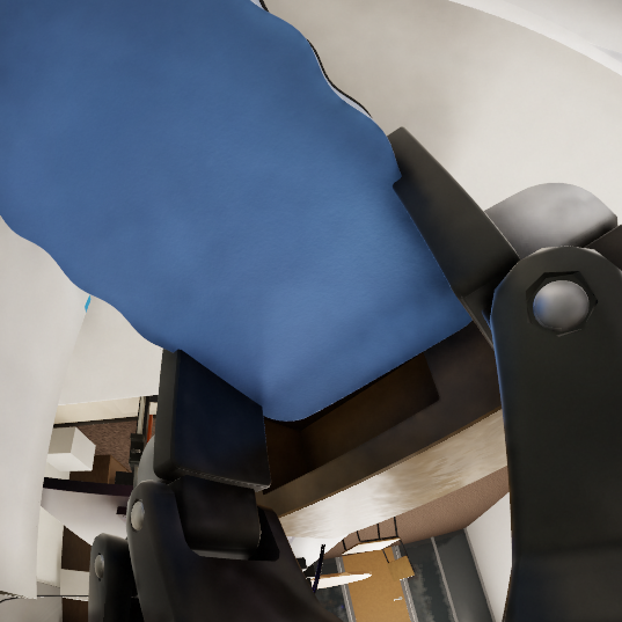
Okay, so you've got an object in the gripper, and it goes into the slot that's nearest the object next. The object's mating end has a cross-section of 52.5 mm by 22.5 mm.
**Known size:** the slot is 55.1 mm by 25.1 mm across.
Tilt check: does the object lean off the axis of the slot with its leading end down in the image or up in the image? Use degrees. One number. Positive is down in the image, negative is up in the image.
9

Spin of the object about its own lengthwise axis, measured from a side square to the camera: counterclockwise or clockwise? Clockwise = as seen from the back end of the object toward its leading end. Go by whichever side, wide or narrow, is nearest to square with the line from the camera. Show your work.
Across its leading end, its midline runs from [299, 387] to [465, 284]
Square to the camera, that would run from [305, 413] to [446, 266]
So it's rolled about 23° clockwise
So: clockwise

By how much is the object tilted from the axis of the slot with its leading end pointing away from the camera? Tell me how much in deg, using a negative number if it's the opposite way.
-4

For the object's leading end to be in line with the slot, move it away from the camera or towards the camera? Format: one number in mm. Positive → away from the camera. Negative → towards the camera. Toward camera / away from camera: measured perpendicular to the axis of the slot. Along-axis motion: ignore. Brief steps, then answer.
Leading end at [375, 340], slot at [327, 409]
Gap along the axis ≈ 3.3 mm
Pushed straight in, it lands at [384, 346]
Its miss has a component of 22.0 px towards the camera
Scale that way ≈ 3.02 px/mm
Offset = 22.0 / 3.02 = 7.3 mm
So: 7.3

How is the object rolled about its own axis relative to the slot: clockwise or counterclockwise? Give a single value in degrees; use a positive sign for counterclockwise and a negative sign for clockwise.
0
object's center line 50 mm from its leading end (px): [194, 167]
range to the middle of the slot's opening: 8.8 cm
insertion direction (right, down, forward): [0.62, 0.39, 0.68]
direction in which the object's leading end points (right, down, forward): [0.58, 0.55, 0.60]
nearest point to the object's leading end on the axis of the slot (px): [317, 405]
